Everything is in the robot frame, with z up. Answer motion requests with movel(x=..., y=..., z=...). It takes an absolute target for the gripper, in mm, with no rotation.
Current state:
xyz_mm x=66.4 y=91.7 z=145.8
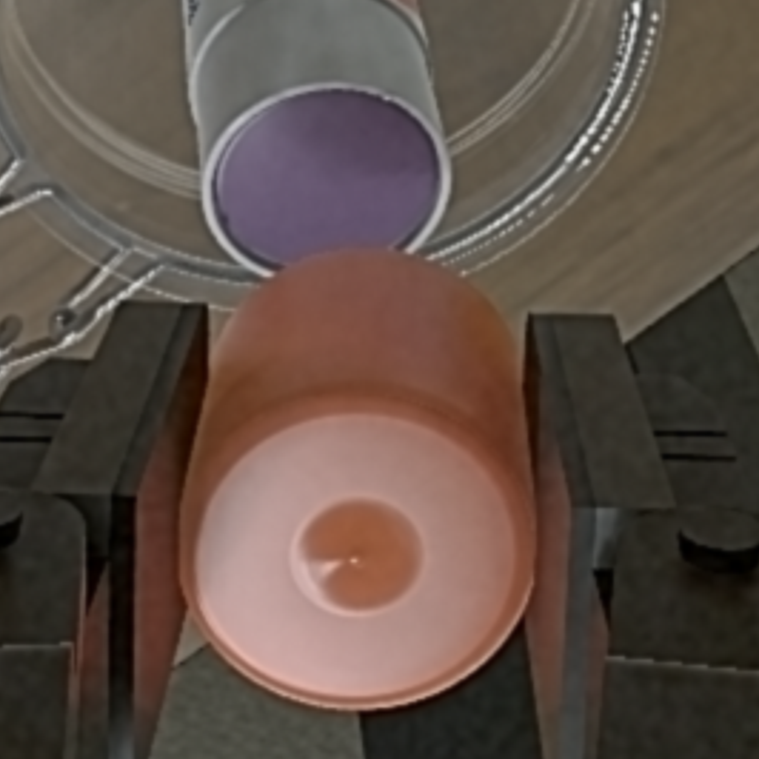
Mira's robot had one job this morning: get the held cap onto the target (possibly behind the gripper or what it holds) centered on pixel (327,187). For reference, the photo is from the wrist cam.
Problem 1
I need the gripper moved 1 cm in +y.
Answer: movel(x=66.4, y=101.7, z=145.8)
